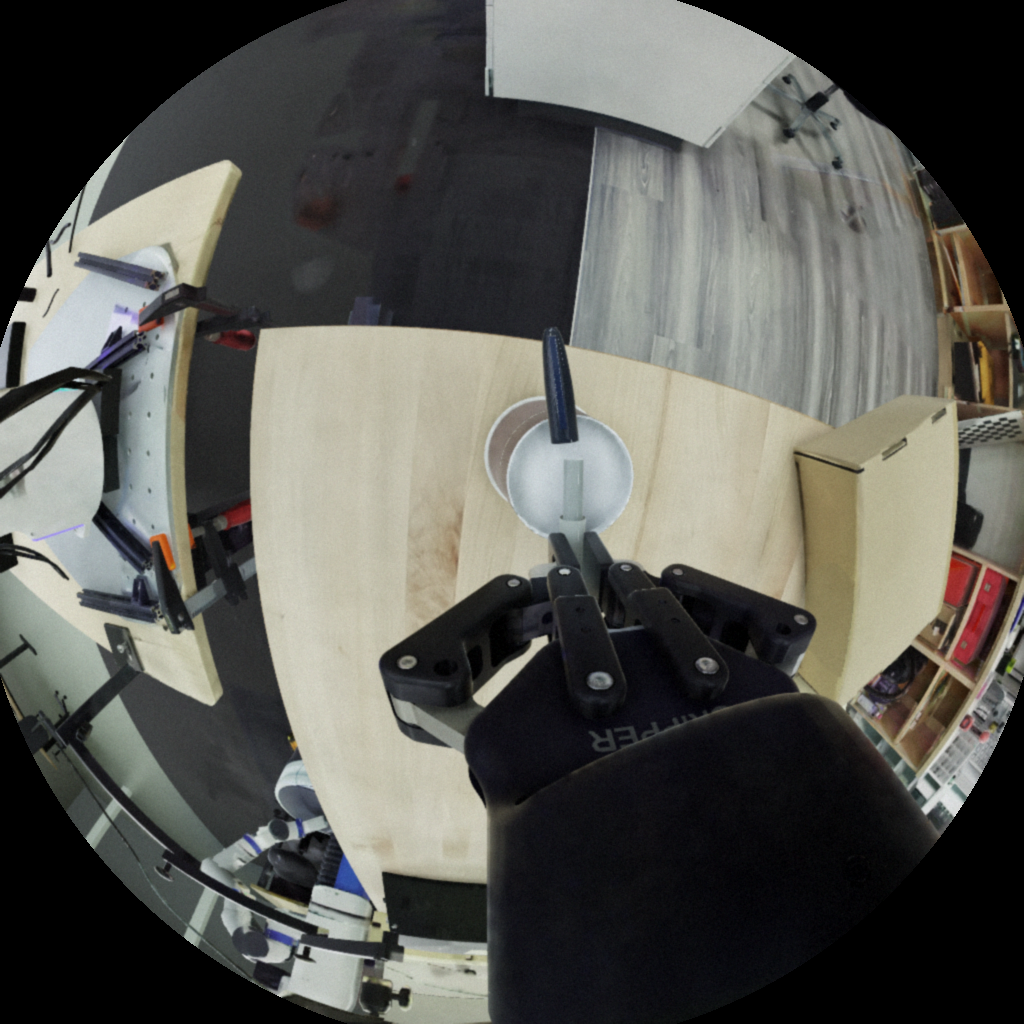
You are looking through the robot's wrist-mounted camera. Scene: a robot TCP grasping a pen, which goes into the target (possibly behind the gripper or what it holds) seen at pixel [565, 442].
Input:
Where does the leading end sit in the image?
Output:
(573, 459)
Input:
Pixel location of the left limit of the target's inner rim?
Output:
(553, 443)
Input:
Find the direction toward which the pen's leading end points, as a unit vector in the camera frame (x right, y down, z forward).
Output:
[-0.02, -0.96, -0.27]
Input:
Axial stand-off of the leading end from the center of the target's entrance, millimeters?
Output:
7.7 mm
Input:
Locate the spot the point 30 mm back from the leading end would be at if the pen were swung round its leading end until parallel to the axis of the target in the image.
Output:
(579, 524)
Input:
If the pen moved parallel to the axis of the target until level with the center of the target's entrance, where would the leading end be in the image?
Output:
(571, 441)
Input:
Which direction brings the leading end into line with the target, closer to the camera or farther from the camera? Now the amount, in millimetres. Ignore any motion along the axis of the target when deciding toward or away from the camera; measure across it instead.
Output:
Unclear from this view: somewhere between 17.0 mm closer and 5.0 mm farther. I'd look again from closer, or from another side.
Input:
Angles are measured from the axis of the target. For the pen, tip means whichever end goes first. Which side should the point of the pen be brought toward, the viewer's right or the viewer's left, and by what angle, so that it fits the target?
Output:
The viewer's left, 6.1°
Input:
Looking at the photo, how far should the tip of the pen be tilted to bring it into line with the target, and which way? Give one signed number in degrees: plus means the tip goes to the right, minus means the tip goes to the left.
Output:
-6.1°
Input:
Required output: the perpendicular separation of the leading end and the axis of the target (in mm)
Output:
3.0 mm
